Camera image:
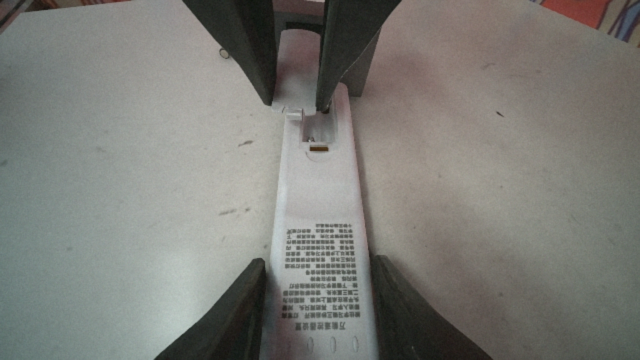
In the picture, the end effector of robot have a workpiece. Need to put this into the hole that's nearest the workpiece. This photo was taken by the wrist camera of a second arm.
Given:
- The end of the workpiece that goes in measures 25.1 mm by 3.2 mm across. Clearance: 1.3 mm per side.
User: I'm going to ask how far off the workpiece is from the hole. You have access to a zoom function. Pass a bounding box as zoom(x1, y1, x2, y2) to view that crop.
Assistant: zoom(220, 0, 380, 160)
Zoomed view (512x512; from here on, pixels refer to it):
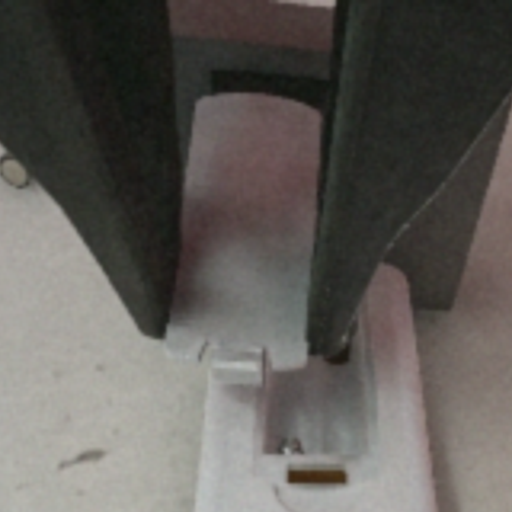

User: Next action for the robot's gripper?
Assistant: Swing the workpiece's rear end 16 degrees toward the camera, pivoting on its leading end. Shift the workpiece 3.0 mm right and 1.2 mm away from the camera. Then guide it straight in.

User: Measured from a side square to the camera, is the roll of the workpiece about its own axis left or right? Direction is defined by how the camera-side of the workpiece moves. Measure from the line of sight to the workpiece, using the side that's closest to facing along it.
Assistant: left

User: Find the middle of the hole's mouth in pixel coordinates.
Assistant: (276, 89)

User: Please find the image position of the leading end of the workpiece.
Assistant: (260, 99)

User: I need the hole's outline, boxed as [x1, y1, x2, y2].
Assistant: [209, 69, 341, 110]

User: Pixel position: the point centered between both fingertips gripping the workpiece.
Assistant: (241, 319)

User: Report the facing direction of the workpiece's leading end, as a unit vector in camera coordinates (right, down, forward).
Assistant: [0.05, -0.96, 0.27]

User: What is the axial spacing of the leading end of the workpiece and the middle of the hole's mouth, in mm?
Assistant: 8.7

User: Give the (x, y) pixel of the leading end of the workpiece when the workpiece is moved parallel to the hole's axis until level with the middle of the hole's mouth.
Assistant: (262, 80)

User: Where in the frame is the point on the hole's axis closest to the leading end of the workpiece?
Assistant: (274, 109)

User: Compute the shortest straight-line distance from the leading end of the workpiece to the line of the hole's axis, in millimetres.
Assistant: 3.2
